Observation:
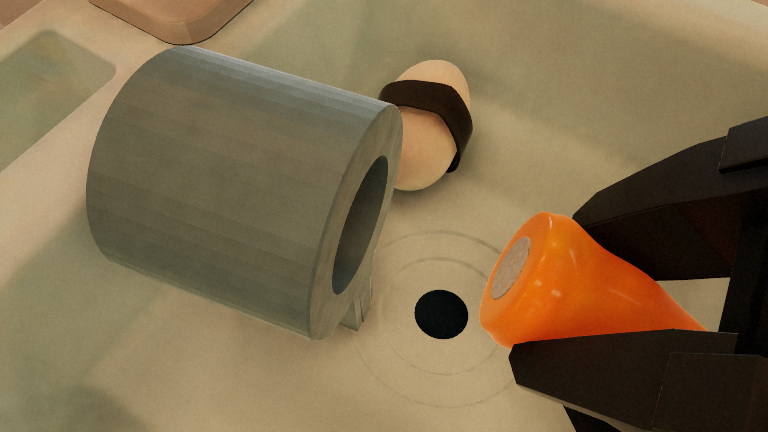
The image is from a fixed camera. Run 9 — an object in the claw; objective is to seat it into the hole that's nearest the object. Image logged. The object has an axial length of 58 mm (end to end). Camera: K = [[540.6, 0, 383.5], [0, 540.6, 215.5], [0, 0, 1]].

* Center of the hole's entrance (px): [362, 225]
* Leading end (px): [509, 266]
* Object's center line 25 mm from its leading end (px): [604, 318]
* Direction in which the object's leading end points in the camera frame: [-0.88, -0.48, -0.04]
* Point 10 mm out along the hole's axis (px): [401, 238]
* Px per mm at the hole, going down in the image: 4.2
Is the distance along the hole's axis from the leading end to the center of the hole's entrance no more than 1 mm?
No
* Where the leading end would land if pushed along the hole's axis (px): [363, 217]
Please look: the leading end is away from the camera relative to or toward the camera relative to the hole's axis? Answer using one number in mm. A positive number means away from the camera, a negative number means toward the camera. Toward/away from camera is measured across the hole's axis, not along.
-1.3
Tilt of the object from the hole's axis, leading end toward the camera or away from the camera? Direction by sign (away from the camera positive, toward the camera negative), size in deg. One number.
-13
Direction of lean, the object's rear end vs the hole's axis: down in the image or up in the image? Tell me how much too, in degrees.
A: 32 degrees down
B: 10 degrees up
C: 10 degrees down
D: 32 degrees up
C
